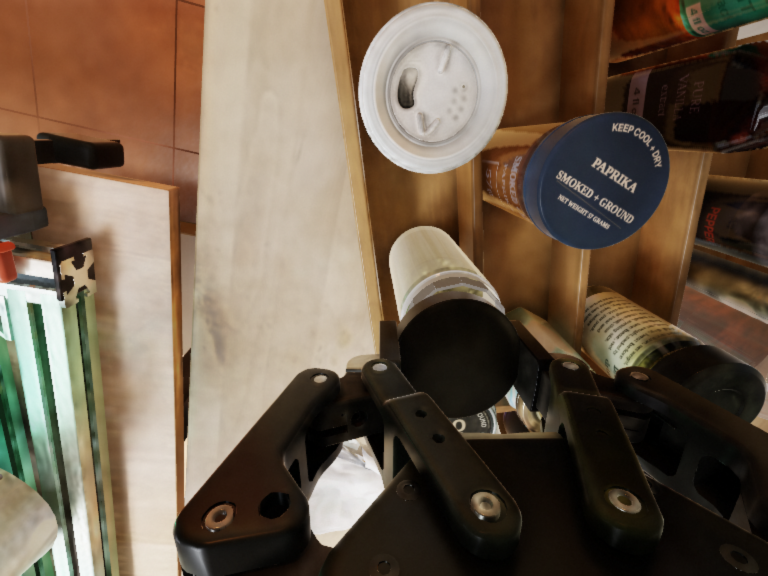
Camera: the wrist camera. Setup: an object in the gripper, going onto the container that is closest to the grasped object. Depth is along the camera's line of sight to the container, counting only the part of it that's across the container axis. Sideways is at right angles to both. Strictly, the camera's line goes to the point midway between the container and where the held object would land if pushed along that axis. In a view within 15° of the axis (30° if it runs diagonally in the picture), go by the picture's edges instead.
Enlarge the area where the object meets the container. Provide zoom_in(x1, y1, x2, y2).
zoom_in(360, 240, 580, 460)
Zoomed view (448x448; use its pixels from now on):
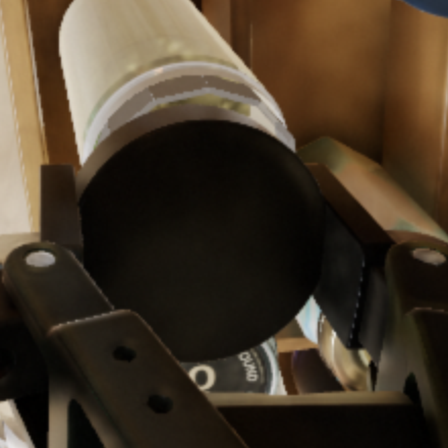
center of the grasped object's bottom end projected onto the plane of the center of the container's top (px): (178, 203)
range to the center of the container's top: 16.5 cm
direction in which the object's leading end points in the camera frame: [-0.04, -0.23, 0.97]
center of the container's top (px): (197, 183)
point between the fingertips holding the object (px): (175, 198)
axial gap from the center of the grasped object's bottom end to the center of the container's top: 7.5 mm
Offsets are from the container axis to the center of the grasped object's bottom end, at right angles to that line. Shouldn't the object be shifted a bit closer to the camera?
Yes
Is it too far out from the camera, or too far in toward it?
Too far out from the camera, 2.9 mm.
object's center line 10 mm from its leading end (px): (197, 242)
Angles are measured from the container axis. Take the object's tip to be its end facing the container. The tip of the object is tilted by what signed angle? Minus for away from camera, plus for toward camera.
-8°
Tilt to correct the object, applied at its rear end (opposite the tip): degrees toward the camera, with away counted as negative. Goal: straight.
-8°
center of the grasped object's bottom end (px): (186, 222)
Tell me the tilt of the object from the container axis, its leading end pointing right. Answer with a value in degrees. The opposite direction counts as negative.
-3
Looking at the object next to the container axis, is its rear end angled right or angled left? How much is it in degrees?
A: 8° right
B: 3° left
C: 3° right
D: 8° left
C
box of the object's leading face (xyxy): [64, 103, 306, 332]
